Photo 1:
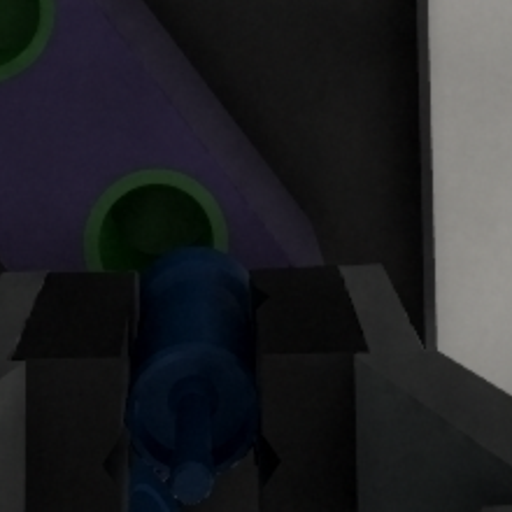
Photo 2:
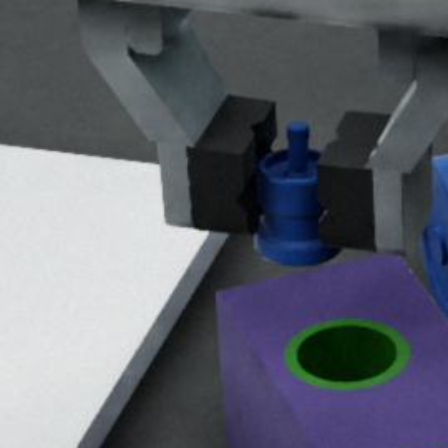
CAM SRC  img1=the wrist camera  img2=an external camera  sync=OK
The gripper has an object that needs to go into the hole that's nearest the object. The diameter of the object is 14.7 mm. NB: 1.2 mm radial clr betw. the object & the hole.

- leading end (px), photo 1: x=195, y=304
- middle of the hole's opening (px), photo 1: x=155, y=242
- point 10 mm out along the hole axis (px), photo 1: x=150, y=280
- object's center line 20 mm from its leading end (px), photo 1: x=192, y=460
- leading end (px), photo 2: x=299, y=247
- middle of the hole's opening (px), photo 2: x=346, y=353
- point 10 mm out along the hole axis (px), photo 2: x=344, y=304
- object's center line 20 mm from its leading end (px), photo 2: x=297, y=137
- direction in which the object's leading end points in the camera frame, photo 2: [0.00, 0.89, 0.46]
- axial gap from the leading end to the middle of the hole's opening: 23.0 mm
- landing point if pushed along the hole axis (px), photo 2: x=304, y=361
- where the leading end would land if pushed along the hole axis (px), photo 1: x=197, y=213

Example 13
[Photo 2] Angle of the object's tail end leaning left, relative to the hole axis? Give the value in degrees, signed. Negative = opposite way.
-1.8

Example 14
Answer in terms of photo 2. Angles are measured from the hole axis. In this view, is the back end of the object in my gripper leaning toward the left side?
No

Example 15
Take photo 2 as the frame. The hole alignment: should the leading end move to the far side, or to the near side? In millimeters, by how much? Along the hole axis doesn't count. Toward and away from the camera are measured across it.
far side, 1.9 mm

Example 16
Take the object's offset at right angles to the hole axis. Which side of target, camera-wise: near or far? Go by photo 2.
Near.

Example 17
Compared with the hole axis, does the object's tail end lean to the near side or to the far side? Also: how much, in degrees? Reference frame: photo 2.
far side, 5.3°
